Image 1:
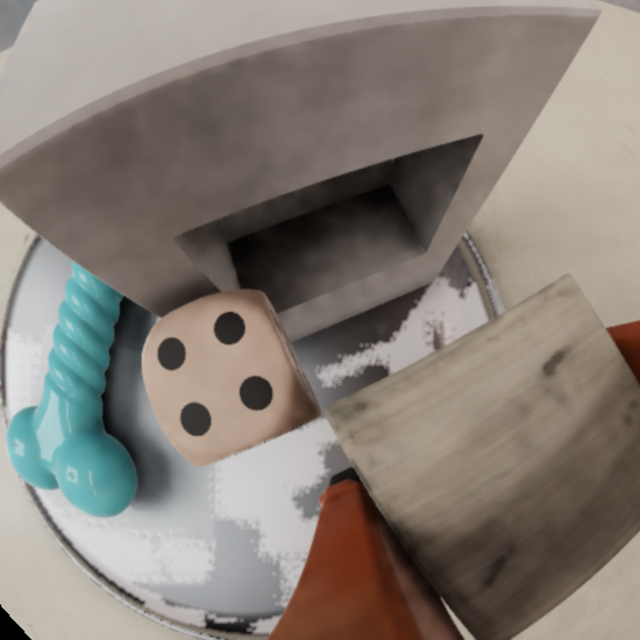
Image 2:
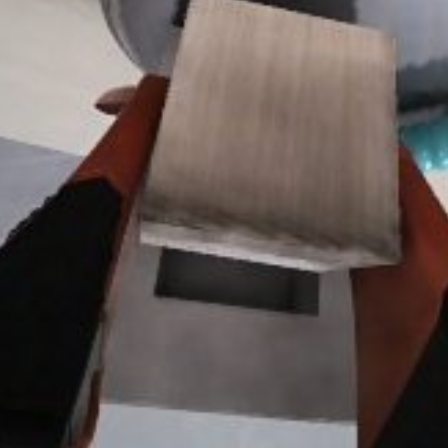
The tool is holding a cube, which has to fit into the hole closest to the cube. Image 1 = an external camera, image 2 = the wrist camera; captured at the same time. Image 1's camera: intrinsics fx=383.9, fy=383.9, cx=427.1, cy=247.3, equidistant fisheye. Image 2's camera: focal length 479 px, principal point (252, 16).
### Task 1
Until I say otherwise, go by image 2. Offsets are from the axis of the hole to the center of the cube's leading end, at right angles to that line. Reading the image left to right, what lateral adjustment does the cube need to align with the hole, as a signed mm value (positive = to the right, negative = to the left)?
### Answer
+7.7 mm
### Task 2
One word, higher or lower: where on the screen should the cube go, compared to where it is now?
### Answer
lower
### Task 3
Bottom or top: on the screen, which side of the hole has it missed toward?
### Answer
top
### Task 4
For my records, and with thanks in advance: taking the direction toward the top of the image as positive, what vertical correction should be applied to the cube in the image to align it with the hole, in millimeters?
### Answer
-8.9 mm
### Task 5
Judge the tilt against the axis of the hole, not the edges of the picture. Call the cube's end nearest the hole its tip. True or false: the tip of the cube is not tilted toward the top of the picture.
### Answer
False
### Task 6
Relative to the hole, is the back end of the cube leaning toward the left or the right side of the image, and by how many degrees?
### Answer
Toward the left side, 3 degrees
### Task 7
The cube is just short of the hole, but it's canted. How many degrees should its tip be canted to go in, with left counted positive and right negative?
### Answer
+3°
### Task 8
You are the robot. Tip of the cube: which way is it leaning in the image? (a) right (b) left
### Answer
a
